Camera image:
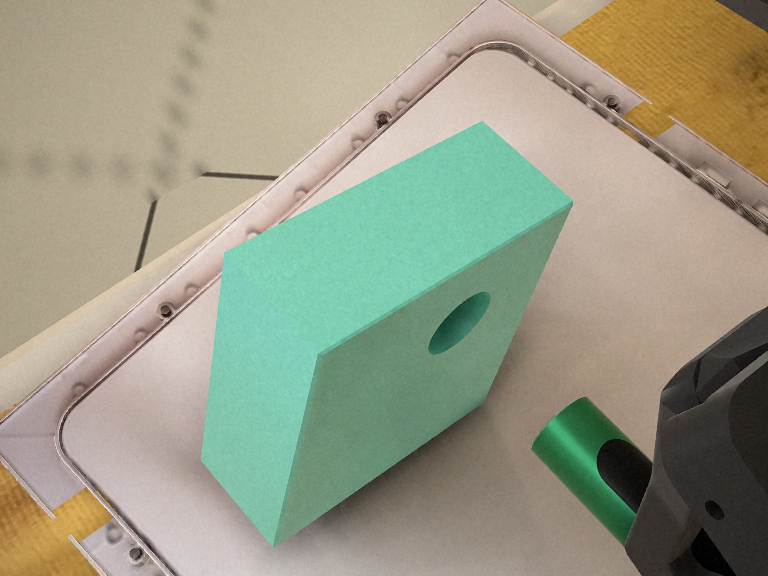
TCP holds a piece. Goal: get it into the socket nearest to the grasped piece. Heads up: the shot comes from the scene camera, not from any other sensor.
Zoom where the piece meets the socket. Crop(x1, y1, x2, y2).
crop(330, 150, 710, 530)
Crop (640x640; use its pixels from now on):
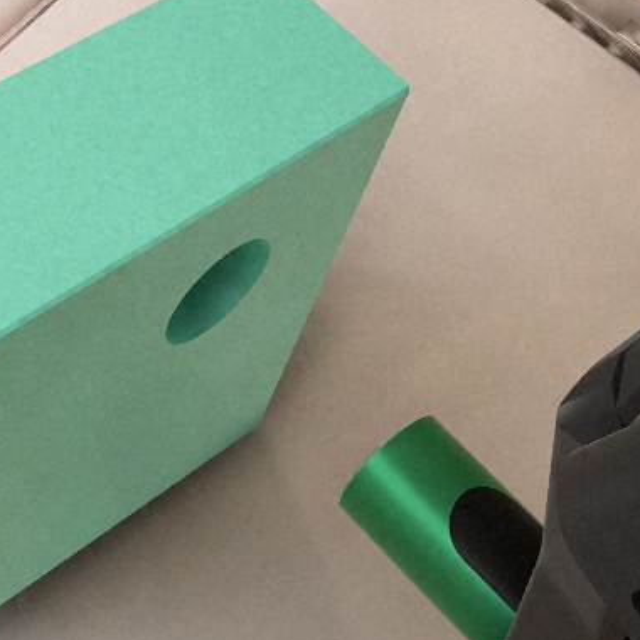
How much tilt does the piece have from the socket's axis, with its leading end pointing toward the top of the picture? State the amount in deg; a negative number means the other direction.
1
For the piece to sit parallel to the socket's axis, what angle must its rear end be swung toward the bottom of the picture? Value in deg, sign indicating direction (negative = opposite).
-1
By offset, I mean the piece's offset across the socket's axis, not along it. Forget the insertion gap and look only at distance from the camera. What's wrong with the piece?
Too close to the camera.
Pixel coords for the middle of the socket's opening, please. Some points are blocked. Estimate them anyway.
[218, 292]
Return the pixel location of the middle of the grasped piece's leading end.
[382, 458]
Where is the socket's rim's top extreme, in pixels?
[269, 240]
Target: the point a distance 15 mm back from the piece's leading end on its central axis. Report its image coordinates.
[470, 547]
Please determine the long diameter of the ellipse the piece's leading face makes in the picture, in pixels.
131
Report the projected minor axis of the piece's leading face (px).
30
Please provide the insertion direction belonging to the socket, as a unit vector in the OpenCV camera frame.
[-0.65, -0.66, 0.38]
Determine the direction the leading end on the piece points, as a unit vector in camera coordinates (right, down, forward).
[-0.63, -0.66, 0.40]
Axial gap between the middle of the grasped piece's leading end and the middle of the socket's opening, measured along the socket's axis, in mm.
34.4 mm
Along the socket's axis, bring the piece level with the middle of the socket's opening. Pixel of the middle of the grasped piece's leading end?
[193, 271]
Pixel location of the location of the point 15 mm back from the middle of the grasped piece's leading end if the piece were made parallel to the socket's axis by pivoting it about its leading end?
[472, 546]
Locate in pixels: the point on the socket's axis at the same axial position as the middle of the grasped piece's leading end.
[399, 470]
